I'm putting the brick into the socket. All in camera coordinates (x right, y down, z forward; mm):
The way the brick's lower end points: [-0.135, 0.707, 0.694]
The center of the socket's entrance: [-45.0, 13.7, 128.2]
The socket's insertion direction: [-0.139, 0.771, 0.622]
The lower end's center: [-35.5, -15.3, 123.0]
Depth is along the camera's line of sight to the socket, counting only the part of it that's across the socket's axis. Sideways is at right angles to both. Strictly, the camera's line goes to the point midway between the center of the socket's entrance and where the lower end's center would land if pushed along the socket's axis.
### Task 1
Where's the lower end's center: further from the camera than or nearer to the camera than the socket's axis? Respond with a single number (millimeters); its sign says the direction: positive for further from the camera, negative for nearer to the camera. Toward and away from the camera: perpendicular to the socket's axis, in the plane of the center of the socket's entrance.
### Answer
12.0

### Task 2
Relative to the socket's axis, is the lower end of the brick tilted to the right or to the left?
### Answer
right

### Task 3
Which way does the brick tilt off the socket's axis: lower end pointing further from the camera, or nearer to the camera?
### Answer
further

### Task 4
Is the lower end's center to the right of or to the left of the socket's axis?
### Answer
right
